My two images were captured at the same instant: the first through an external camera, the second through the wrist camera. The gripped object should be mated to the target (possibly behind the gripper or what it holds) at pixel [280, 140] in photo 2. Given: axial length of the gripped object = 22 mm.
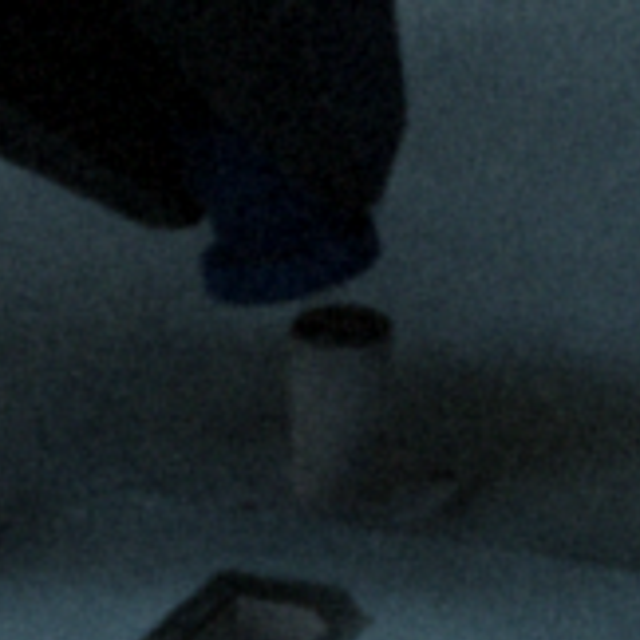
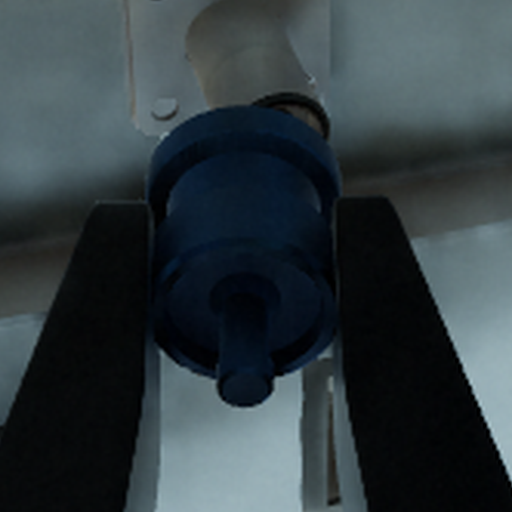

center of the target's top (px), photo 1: (341, 323)
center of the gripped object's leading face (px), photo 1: (295, 275)
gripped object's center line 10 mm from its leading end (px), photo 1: (266, 161)
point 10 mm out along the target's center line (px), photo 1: (338, 209)
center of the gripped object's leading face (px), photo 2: (243, 180)
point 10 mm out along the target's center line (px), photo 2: (316, 219)
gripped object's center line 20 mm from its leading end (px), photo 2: (245, 365)
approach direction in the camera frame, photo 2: [-0.31, -0.57, 0.76]
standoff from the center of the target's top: 4 mm
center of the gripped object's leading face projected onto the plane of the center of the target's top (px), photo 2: (232, 152)
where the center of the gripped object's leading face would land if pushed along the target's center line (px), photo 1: (296, 317)
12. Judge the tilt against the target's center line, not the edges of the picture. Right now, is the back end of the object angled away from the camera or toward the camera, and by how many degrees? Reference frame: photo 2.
Toward the camera, 5 degrees
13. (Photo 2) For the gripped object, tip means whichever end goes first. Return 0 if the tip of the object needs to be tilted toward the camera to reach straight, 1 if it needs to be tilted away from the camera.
0
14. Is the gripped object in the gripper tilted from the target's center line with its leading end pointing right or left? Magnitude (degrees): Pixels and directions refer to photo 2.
right, 13°
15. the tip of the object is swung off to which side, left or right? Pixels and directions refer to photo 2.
right
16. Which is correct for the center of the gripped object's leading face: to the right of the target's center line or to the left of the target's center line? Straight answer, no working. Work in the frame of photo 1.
left
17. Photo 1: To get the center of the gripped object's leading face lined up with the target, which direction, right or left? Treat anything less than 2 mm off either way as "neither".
right
